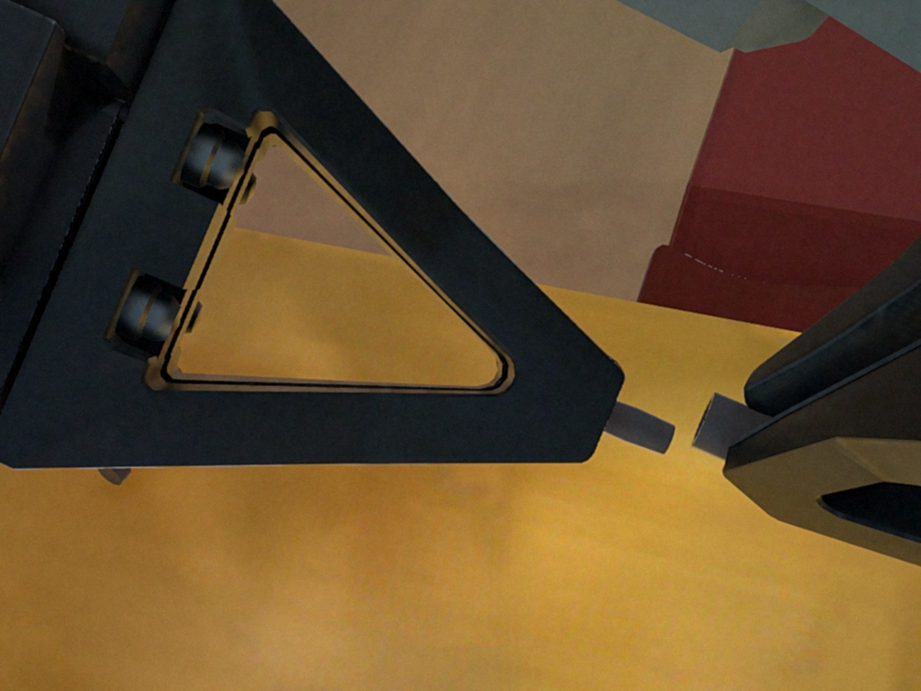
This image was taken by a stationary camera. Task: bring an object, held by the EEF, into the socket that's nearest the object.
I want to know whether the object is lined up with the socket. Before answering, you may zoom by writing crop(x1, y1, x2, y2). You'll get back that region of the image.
crop(580, 380, 750, 550)
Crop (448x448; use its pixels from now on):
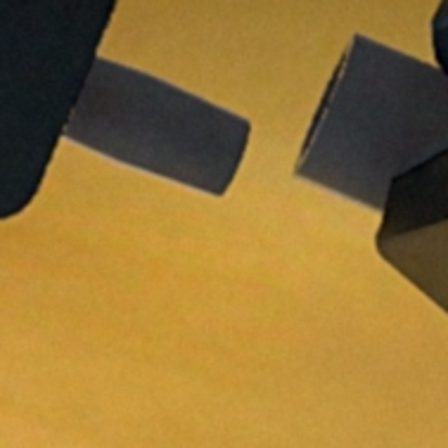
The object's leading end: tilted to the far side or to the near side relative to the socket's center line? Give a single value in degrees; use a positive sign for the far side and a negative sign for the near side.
9
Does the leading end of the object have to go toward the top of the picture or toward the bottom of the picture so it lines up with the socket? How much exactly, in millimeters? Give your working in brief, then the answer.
Leading end at [233, 158], socket at [324, 106]
Gap along the axis ≈ 3.3 mm
Pushed straight in, it lands at [289, 183]
Its miss has a component of 84.9 px toward the bottom of the picture
Scale that way ≈ 18.47 px/mm
Offset = 84.9 / 18.47 = 4.6 mm
Answer: 4.6 mm up
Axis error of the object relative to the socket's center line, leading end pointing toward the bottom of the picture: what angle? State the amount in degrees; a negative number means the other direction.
-2
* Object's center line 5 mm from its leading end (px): [149, 124]
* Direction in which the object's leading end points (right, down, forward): [0.93, 0.37, 0.04]
